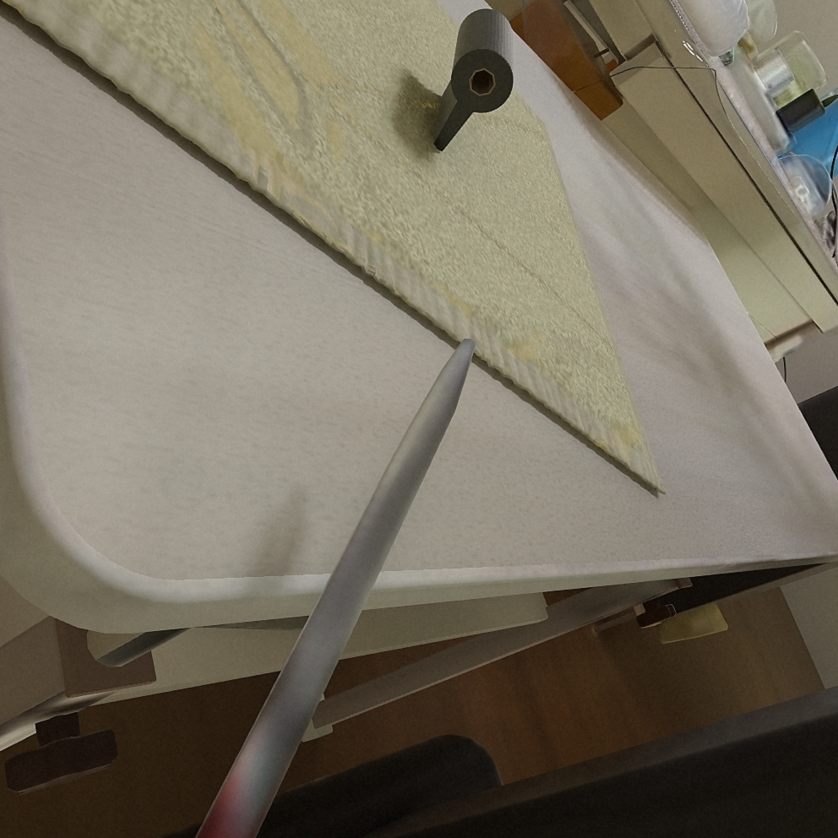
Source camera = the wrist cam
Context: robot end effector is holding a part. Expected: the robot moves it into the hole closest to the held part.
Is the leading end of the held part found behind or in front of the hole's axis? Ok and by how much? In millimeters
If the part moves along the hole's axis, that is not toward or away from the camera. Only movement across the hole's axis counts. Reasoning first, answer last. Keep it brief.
Leading end at (469, 342), hole at (481, 82)
Gap along the axis ≈ 155.4 mm
Pushed straight in, it lands at (486, 71)
Its miss has a component of 10.7 px toward the viewer
Scale that way ≈ 3.05 px/mm
Offset = 10.7 / 3.05 = 3.5 mm
Final answer: In front, 3.5 mm
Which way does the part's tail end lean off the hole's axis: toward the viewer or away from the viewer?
Away
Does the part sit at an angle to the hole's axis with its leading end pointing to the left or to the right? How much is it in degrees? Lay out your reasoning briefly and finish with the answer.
Leading end at (469, 342)
50 mm back along its center line: (364, 546)
If it were straight, that would be at (456, 547)
The difference has a component of 93.0 px to the left
At about 6.82 px/mm, that's 93.0 / 6.82 = 13.6 mm
Its tail end leans asin(13.6 / 50) = 16° that way, so its leading end points to the right
Final answer: Right, 16°
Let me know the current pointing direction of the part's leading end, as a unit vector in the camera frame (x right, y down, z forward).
[0.35, -0.67, 0.66]
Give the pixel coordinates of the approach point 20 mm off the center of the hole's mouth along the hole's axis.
(480, 103)
